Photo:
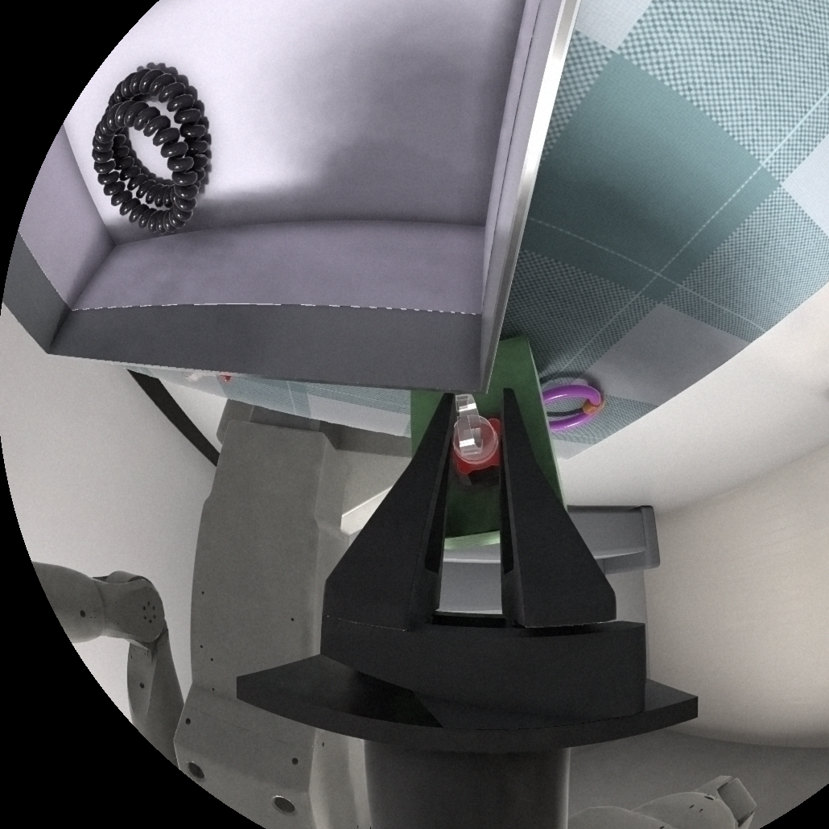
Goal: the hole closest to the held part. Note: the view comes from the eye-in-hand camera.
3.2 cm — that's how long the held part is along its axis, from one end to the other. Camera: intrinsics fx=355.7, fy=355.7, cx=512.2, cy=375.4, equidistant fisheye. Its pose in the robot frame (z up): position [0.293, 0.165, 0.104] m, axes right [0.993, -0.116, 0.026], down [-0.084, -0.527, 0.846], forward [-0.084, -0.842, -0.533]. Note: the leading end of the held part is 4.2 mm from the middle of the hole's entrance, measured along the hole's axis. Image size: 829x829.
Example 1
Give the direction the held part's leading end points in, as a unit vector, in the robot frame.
[-0.06, -1.00, -0.04]

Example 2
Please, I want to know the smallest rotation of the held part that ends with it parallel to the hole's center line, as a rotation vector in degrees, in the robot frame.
[-3, 0, 9]

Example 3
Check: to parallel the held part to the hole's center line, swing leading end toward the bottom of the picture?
Yes

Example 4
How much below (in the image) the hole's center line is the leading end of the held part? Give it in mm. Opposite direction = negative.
-0.2

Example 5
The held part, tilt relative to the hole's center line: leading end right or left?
Left

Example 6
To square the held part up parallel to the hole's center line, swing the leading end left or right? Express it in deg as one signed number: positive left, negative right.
-9

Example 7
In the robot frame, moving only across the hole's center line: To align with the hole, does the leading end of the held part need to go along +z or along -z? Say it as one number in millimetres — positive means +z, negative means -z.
0.2

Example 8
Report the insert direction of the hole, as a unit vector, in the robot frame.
[0.09, -1.00, 0.00]

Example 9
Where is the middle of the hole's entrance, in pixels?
(481, 449)

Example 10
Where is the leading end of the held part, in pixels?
(477, 445)

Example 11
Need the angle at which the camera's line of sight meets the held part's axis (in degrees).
20

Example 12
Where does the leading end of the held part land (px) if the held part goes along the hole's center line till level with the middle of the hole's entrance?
(480, 449)

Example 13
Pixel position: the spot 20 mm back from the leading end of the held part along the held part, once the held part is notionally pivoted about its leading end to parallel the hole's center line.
(460, 424)
